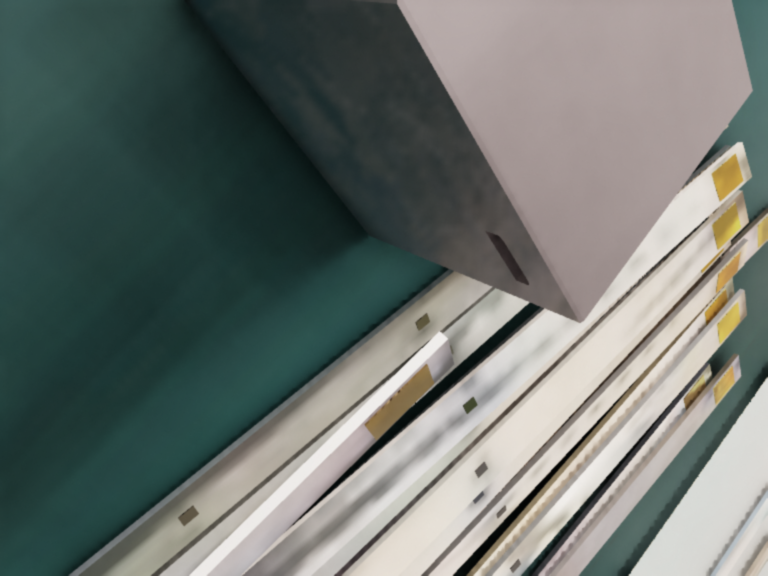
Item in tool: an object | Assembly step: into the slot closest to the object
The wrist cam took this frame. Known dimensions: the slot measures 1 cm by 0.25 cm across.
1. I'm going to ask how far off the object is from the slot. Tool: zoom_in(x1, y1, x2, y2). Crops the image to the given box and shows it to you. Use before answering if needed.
zoom_in(240, 130, 660, 550)
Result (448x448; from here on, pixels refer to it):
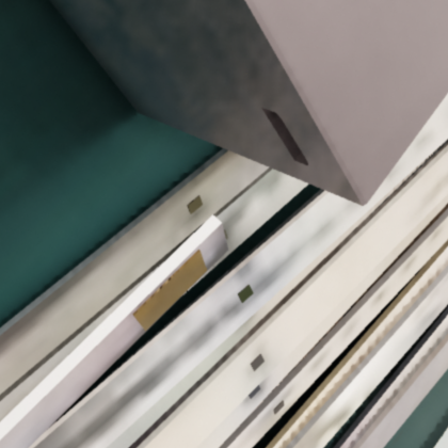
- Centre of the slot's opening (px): (286, 137)
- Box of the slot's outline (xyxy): [261, 107, 310, 166]
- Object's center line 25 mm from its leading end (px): (50, 400)
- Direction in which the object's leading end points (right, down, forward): [0.72, -0.68, 0.17]
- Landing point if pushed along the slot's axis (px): (295, 136)
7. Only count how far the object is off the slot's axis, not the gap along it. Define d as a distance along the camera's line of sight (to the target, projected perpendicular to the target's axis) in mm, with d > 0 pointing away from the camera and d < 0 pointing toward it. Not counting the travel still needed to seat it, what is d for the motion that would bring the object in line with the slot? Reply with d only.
2
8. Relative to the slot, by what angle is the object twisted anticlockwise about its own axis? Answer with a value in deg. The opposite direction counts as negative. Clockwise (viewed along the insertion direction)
-26
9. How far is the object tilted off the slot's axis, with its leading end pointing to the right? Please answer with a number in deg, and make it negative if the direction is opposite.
8
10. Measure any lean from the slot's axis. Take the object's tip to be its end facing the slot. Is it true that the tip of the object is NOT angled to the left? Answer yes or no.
yes
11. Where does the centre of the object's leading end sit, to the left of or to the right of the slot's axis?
Right
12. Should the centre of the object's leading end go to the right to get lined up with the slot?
No
